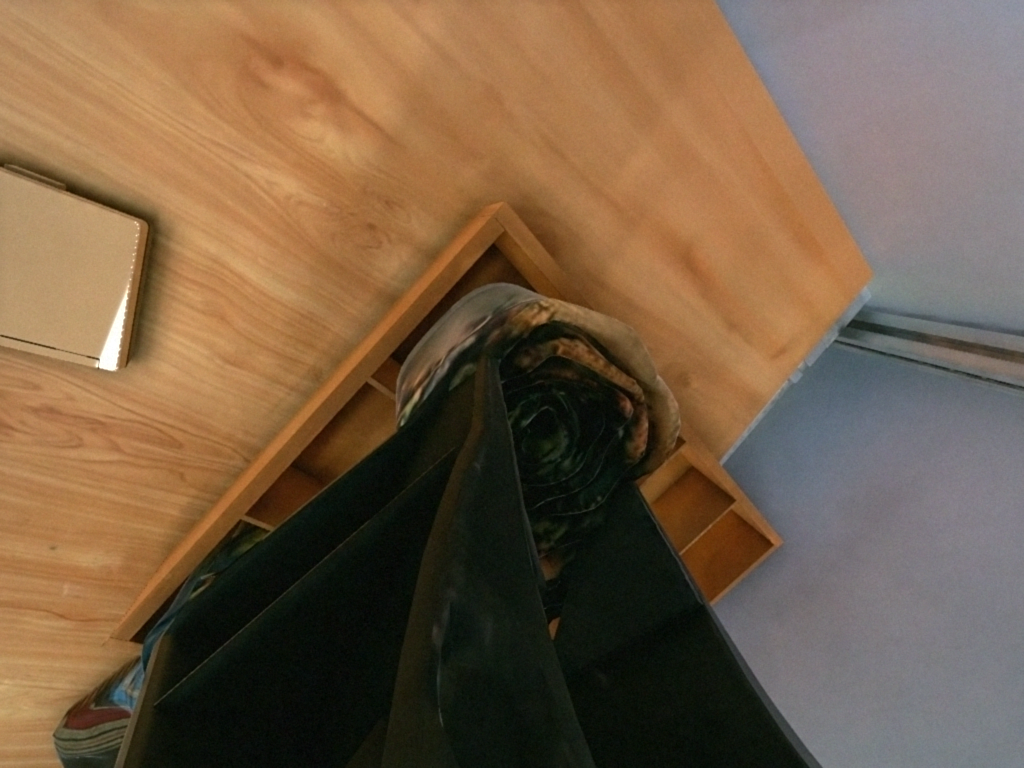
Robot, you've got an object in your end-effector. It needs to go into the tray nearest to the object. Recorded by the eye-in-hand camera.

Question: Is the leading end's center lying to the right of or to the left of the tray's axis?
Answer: left

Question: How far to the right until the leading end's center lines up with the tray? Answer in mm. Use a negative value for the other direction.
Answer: 2.9

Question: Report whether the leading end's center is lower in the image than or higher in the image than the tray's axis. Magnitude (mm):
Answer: lower, 7.3 mm

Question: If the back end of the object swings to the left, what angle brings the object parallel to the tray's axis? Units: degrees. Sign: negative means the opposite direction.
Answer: 0

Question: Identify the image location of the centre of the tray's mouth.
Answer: [503, 366]

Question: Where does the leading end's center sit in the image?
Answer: [499, 384]

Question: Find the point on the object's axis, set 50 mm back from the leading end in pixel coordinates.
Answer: [537, 439]

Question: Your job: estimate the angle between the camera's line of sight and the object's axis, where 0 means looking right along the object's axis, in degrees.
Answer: 26 degrees

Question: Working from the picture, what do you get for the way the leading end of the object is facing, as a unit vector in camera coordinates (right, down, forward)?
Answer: [-0.29, -0.36, 0.89]

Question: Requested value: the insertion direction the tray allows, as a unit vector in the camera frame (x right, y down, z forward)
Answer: [-0.28, -0.38, 0.88]

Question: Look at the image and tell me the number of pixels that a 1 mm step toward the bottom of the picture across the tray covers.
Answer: 2.1

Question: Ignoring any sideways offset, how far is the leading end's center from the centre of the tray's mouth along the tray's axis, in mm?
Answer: 3.1 mm

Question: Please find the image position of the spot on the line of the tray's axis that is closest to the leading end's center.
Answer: [505, 368]

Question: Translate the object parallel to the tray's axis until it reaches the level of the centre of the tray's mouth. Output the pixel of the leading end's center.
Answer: [497, 381]
